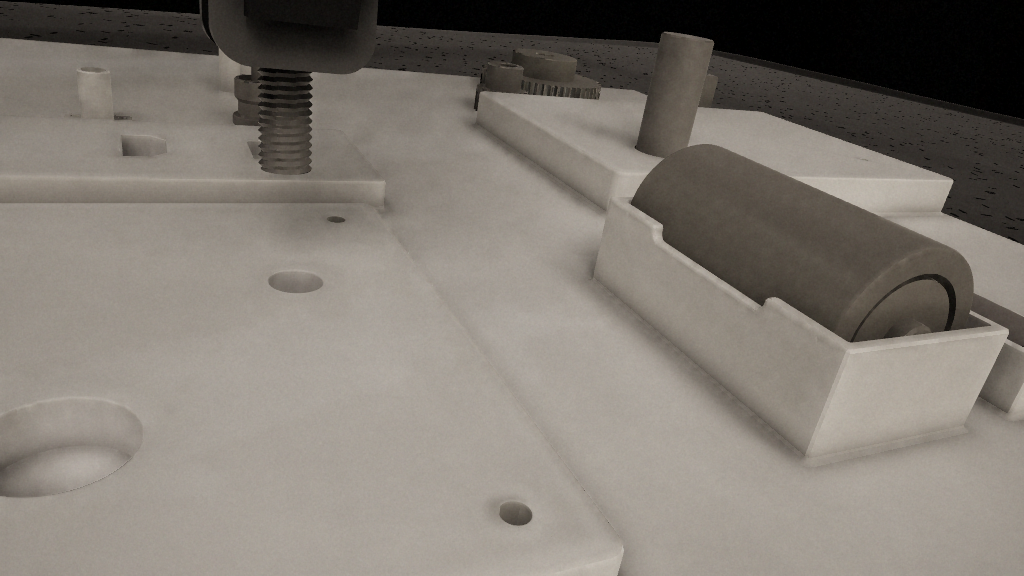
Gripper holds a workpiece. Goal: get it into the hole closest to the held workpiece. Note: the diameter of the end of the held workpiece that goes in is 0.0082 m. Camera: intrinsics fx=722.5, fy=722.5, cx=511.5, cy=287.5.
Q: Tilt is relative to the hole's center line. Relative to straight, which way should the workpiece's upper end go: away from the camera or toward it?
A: Its upper end should go toward the camera.
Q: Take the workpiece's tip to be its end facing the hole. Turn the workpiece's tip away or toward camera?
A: away
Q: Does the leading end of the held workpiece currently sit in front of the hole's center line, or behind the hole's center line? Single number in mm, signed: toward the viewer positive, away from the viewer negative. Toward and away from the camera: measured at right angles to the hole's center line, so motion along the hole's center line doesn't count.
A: -2.5
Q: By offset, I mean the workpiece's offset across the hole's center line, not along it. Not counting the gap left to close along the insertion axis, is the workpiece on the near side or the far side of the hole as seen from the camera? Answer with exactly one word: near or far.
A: far
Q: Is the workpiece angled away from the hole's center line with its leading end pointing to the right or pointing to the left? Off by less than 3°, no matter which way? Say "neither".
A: neither
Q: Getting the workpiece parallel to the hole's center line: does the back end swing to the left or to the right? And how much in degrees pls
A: 1° right
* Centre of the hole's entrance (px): (296, 280)
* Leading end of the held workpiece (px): (285, 169)
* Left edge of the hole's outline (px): (268, 280)
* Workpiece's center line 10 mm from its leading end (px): (285, 106)
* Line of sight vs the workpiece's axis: 78°
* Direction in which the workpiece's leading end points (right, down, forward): [-0.11, 0.93, 0.34]
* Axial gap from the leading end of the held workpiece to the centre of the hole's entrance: 18.9 mm
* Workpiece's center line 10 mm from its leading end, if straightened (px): (286, 107)
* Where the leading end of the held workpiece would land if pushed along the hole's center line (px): (283, 274)
